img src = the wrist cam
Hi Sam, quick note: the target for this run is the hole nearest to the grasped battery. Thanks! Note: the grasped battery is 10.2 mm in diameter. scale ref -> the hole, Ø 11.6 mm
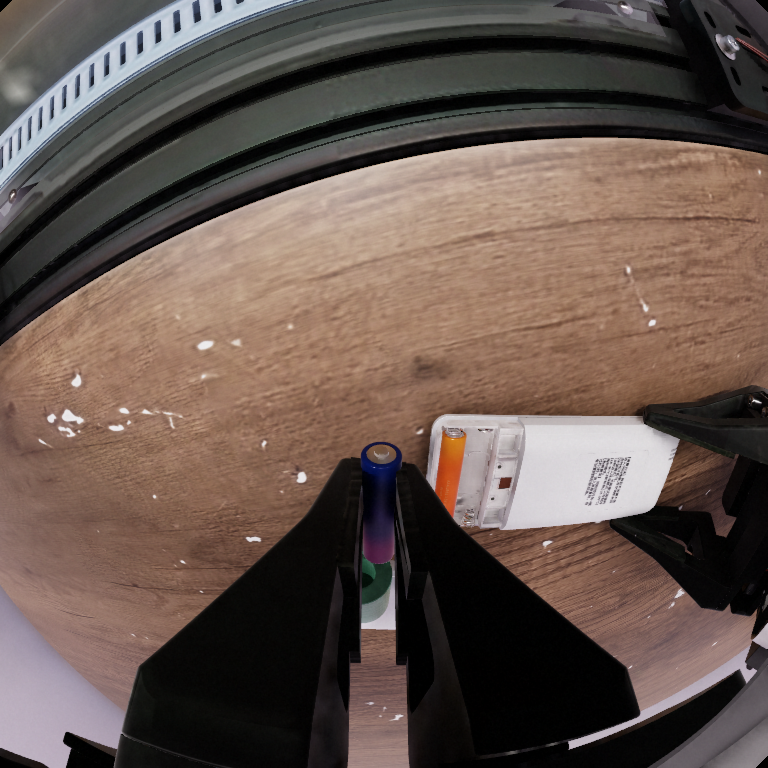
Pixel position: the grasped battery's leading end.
(378, 552)
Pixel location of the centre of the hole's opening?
(358, 572)
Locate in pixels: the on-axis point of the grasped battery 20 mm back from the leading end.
(379, 514)
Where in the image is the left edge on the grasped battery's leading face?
(362, 552)
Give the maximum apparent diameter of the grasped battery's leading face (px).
32
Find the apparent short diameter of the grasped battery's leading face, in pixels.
25
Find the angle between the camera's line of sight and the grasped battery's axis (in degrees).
33
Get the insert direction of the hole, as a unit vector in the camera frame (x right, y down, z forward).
[-0.02, 0.74, 0.68]
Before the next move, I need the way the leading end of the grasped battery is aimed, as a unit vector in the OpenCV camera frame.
[-0.03, 0.86, 0.51]
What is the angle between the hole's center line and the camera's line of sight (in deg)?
18
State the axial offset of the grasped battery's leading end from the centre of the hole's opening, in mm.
10.2
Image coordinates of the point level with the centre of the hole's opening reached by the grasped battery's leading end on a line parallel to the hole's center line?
(378, 562)
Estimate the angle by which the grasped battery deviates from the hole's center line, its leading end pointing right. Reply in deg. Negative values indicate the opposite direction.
-1
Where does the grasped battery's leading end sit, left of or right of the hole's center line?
right
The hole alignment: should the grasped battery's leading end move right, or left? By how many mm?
7.0 mm left
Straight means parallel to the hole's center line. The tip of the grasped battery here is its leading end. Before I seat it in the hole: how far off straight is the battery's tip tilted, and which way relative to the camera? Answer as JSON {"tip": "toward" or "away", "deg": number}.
{"tip": "toward", "deg": 12}
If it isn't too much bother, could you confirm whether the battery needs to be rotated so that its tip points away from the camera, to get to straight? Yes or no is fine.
Yes
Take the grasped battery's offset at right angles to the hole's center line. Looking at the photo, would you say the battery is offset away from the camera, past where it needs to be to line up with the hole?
Yes
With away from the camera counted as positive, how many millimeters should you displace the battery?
-3.7 mm
